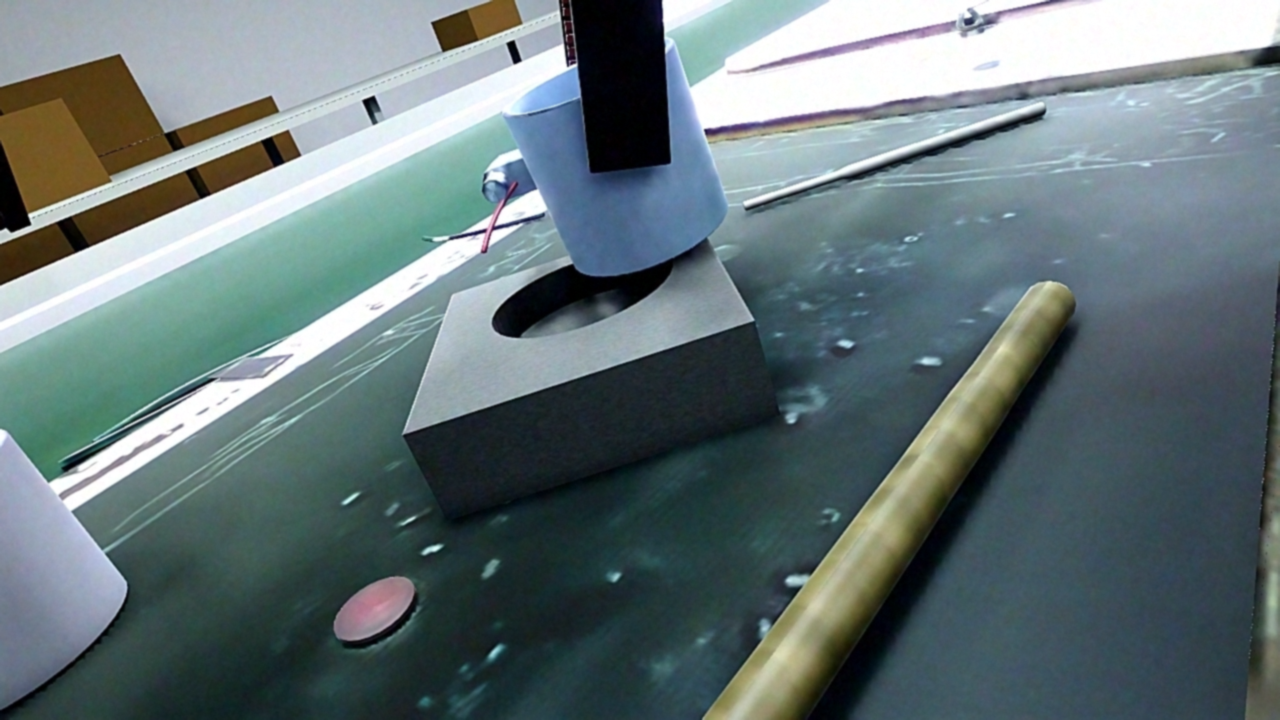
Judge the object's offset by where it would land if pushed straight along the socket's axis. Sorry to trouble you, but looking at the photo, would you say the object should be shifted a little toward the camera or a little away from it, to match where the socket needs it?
toward

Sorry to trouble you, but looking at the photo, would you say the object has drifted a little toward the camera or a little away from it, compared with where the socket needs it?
away

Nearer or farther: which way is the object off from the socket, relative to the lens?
Farther

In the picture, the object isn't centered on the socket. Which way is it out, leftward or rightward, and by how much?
Rightward, 27.3 mm

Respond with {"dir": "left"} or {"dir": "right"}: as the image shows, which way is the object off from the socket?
{"dir": "right"}

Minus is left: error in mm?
27.3 mm

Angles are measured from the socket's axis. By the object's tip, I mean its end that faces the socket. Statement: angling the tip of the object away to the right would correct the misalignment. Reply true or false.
false

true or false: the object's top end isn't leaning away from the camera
true
